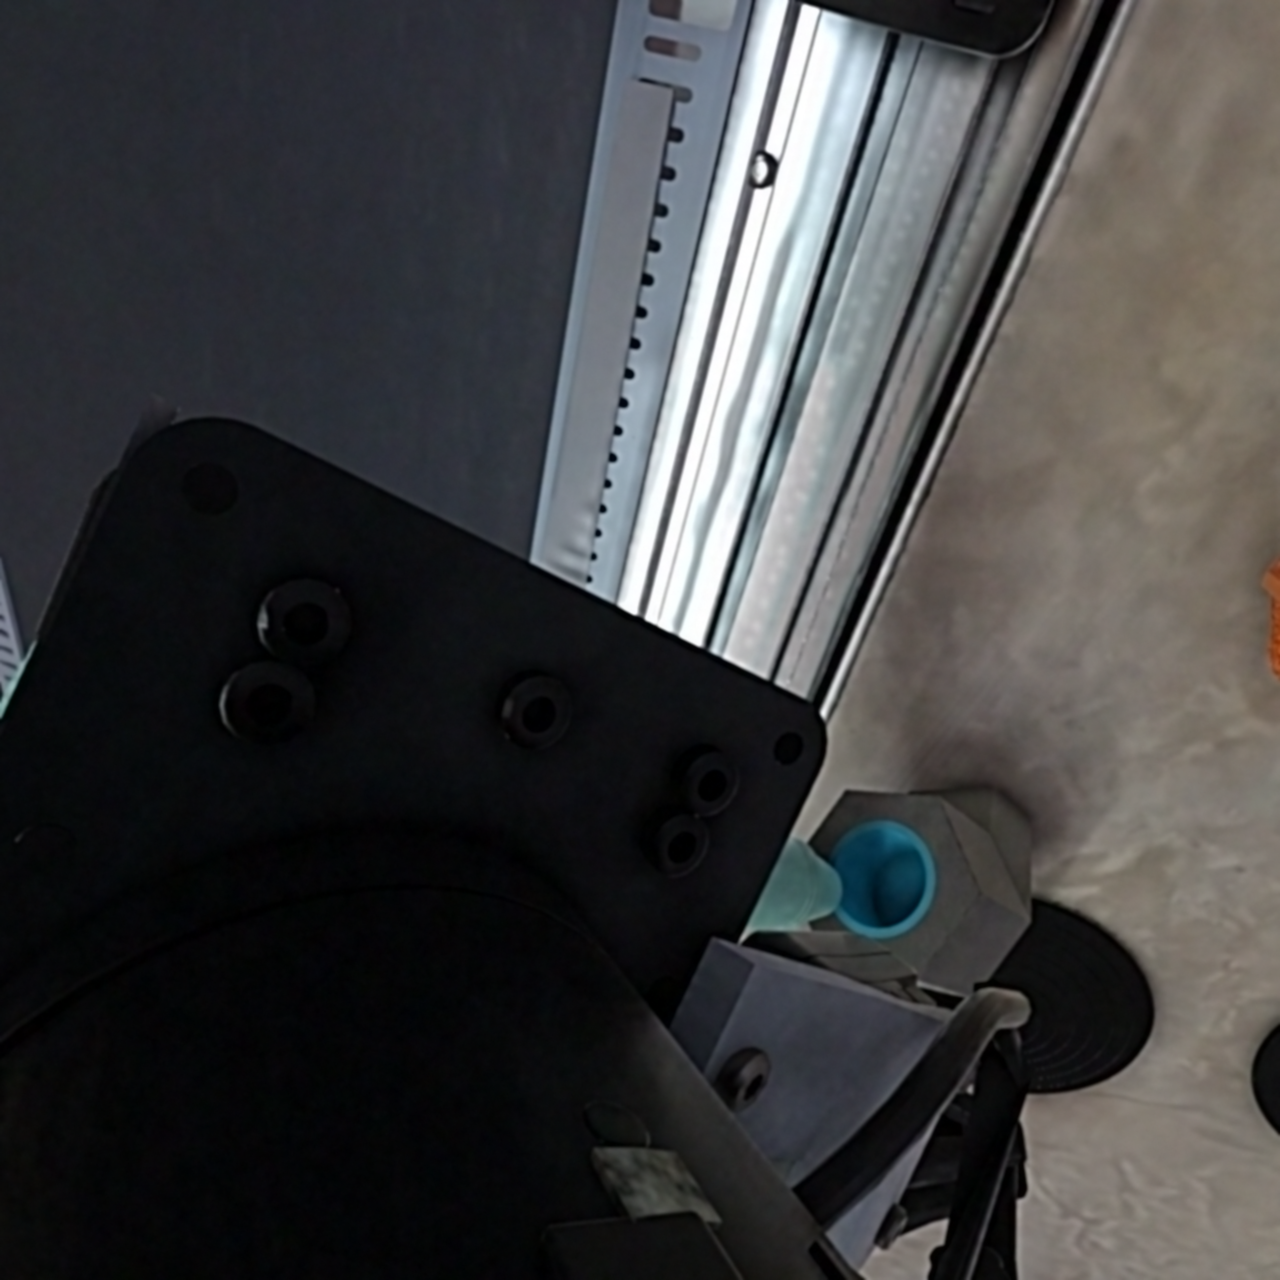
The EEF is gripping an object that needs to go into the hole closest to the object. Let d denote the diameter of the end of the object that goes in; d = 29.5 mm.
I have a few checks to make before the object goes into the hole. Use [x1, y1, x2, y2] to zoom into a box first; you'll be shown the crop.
[660, 730, 950, 1020]
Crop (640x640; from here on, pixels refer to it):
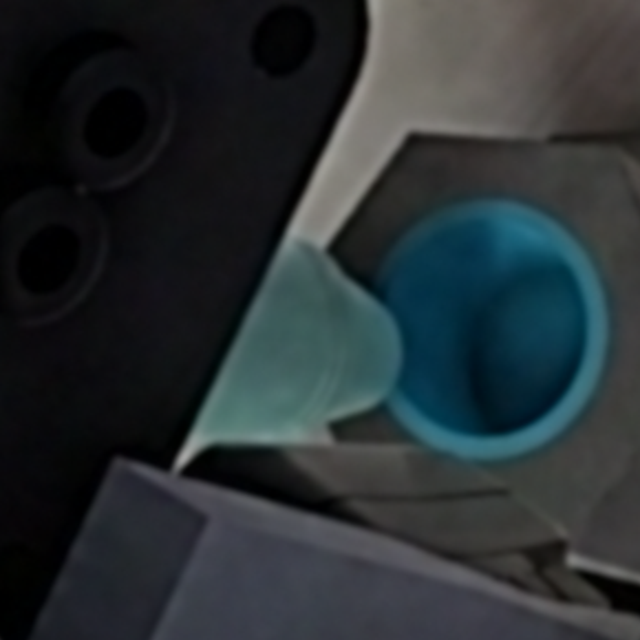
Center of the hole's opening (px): [481, 325]
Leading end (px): [353, 352]
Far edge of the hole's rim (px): [390, 285]
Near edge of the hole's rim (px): [580, 369]
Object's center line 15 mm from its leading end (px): [305, 342]
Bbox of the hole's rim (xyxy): [383, 218, 587, 437]
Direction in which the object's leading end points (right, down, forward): [0.62, 0.30, 0.73]
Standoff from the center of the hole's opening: 1.1 mm
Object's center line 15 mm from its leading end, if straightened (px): [305, 331]
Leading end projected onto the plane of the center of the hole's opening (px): [356, 353]

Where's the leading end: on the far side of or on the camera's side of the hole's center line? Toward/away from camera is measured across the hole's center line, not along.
Far side

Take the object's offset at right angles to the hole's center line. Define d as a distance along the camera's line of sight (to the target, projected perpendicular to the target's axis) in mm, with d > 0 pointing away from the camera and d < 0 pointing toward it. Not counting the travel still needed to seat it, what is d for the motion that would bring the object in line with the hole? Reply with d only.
-16.8

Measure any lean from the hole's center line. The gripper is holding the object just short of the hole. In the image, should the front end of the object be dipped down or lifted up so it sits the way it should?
down

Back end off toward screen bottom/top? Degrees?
Toward screen bottom, 5°

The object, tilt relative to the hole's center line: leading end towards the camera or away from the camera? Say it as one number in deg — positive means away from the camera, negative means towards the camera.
2

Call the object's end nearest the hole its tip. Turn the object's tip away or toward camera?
toward

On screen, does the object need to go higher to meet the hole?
Yes

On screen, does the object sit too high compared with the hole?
No
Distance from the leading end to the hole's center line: 20.3 mm
